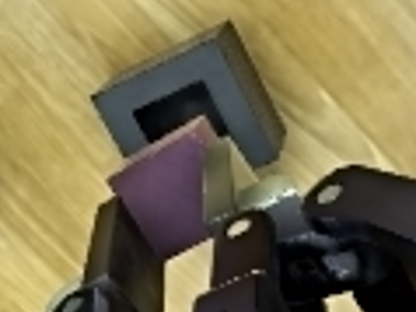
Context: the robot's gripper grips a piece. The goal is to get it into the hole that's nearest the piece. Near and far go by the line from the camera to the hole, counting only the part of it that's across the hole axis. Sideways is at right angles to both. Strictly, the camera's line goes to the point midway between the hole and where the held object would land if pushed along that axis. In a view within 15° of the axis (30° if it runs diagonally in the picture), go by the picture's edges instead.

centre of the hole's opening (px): x=185, y=131
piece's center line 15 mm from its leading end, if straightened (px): x=175, y=199
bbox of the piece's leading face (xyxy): [126, 113, 250, 234]
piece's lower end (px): x=188, y=175
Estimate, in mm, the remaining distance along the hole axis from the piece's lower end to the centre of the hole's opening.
Can't tell exactly from this far: roughly 19 to 44 mm. A closer look would settle it.
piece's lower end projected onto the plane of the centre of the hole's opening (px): x=210, y=133
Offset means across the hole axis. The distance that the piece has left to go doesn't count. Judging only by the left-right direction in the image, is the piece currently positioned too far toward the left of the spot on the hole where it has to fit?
No
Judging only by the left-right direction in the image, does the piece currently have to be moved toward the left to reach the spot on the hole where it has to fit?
Yes
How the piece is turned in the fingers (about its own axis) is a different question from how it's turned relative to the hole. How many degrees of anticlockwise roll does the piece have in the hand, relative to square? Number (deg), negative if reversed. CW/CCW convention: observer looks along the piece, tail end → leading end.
+0.3
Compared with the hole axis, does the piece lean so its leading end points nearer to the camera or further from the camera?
further
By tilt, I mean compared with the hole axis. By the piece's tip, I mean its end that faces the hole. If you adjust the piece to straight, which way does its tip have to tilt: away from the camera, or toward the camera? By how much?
Toward the camera, 12.0 degrees
